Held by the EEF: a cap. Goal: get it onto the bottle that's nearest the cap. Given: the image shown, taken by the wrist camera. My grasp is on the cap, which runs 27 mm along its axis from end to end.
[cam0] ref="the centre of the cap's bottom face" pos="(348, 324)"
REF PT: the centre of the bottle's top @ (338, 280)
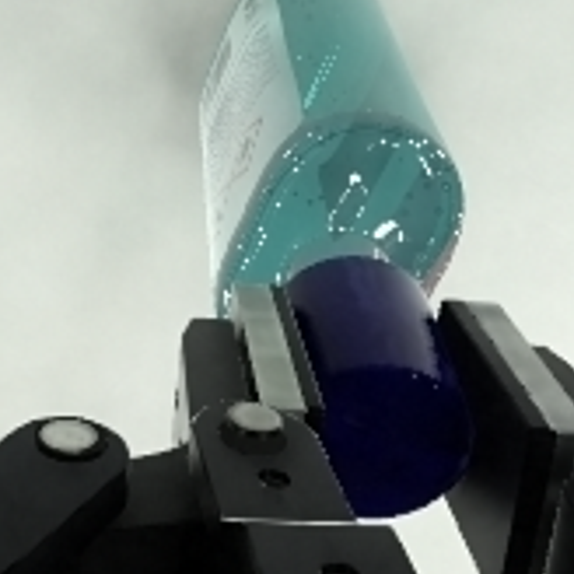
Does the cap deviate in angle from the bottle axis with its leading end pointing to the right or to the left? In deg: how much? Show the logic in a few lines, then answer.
Leading end at (348, 324)
20 mm back along its center line: (367, 413)
If it were straight, that would be at (369, 412)
The difference has a component of 1.3 px to the left
At about 8.31 px/mm, that's 1.3 / 8.31 = 0.2 mm
Its rear end leans asin(0.2 / 20) = 1° that way, so its leading end points to the right
Answer: 1° right

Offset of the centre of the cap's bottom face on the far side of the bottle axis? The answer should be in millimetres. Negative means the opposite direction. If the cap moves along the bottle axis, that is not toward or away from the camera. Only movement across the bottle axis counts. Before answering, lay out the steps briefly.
Leading end at (348, 324), bottle at (338, 280)
Gap along the axis ≈ 15.1 mm
Pushed straight on, it lands at (335, 268)
Its miss has a component of 11.8 px nearer to the camera
Scale that way ≈ 5.8 px/mm
Offset = 11.8 / 5.8 = 2.0 mm
Answer: -2.0

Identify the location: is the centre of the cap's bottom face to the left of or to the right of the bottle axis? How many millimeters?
0.0 mm

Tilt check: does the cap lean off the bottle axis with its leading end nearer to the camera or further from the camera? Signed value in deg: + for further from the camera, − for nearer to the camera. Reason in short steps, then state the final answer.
Leading end at (348, 324)
20 mm back along its center line: (367, 413)
If it were straight, that would be at (369, 412)
The difference has a component of 0.4 px further from the camera
At about 6.56 px/mm, that's 0.4 / 6.56 = 0.1 mm
Its rear end leans asin(0.1 / 20) = 0° that way
Answer: 0

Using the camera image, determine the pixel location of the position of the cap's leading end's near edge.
(332, 256)

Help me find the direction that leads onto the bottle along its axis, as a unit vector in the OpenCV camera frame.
[0.08, -0.48, 0.87]

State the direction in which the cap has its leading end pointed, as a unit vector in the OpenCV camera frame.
[0.08, -0.49, 0.87]

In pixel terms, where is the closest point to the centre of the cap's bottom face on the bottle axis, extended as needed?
(351, 336)

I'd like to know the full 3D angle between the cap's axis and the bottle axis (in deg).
0
